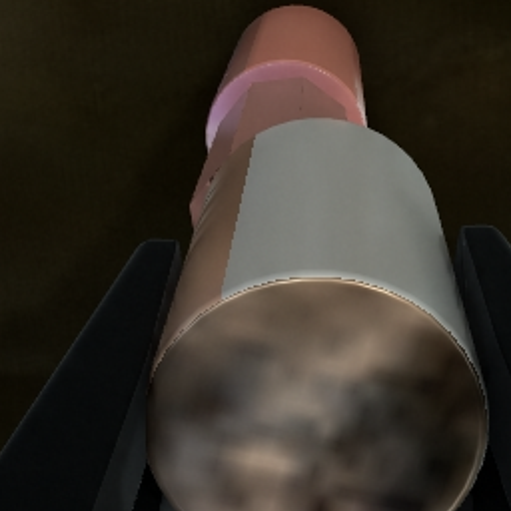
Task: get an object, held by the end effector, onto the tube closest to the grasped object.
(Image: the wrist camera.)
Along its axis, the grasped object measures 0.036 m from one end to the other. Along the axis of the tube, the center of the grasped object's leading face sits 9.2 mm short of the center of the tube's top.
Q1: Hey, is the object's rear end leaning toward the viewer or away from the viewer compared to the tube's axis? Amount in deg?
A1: away, 1°
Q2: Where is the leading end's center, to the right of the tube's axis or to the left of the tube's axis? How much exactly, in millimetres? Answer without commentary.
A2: right, 5.1 mm
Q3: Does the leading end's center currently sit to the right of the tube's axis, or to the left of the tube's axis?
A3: right
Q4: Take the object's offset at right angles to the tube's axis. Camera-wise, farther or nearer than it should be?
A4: Nearer
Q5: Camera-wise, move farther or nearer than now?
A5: Farther
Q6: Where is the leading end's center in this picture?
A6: (319, 227)
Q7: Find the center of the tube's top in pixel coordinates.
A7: (274, 226)
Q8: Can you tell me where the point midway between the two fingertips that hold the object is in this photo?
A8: (317, 274)
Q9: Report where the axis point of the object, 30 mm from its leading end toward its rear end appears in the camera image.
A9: (316, 388)
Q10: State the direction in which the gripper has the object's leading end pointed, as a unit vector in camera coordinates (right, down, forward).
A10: [-0.01, -0.27, 0.96]
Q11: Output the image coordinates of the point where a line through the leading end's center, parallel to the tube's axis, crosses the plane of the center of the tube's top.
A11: (320, 195)
